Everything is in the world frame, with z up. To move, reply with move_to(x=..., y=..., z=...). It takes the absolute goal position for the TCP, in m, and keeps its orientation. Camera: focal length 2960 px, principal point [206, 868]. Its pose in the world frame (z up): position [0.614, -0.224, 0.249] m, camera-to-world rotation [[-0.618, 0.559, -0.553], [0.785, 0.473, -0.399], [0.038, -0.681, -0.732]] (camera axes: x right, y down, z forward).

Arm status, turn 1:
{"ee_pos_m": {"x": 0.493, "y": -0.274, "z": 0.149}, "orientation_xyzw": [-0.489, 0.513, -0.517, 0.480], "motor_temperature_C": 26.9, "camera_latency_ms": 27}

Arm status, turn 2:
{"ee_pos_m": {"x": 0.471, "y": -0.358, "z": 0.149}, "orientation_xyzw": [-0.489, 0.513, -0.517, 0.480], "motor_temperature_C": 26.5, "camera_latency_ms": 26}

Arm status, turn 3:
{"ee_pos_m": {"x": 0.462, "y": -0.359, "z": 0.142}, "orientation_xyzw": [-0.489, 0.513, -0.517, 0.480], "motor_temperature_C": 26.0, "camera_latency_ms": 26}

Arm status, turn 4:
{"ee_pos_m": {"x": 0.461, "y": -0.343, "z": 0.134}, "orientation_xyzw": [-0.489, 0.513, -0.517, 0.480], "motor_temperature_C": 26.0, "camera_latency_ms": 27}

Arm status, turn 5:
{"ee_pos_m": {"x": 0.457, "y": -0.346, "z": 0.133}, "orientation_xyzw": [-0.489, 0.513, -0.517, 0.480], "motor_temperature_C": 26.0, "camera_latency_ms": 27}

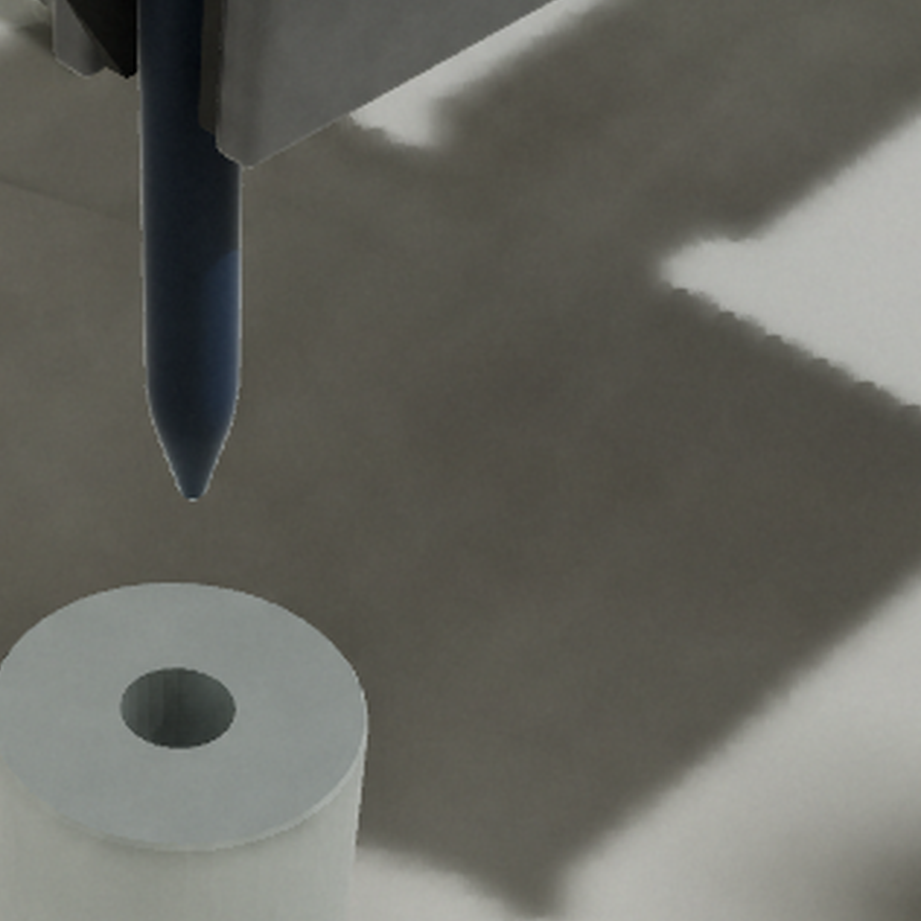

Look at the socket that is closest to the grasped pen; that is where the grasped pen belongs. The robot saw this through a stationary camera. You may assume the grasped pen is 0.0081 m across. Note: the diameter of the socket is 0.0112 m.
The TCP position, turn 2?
{"x": 0.471, "y": -0.358, "z": 0.149}

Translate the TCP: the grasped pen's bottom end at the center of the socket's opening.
move_to(x=0.455, y=-0.348, z=0.104)
